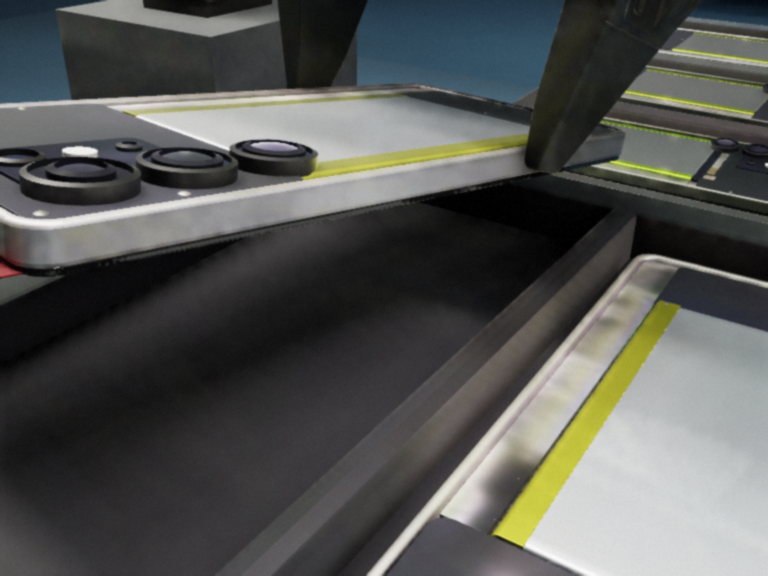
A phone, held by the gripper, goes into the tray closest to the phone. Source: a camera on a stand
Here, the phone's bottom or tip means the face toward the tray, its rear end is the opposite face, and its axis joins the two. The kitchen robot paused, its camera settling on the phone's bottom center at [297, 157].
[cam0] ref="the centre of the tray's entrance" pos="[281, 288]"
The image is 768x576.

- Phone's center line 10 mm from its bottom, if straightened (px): [295, 114]
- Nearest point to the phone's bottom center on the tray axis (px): [275, 180]
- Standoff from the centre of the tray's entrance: 26.2 mm
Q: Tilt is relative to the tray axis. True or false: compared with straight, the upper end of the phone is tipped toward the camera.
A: False
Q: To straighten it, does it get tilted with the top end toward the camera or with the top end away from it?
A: Top toward
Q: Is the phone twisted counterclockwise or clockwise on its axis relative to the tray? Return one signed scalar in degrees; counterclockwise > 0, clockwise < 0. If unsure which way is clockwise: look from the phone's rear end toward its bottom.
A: -10
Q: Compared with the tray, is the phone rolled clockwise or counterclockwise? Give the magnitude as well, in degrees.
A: Clockwise, 10°
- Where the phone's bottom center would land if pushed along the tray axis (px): [302, 260]
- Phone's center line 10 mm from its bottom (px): [300, 113]
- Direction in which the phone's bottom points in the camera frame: [-0.10, 0.92, 0.37]
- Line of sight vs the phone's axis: 77°
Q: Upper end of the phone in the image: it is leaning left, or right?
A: right
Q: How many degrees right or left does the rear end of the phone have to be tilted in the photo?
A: 6° left.
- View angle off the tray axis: 61°
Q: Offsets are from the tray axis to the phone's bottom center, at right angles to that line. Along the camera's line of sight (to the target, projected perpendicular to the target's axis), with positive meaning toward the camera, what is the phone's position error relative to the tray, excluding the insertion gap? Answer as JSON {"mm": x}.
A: {"mm": -13.6}
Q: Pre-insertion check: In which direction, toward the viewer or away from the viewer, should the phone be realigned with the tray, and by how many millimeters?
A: Toward the viewer, 13.6 mm
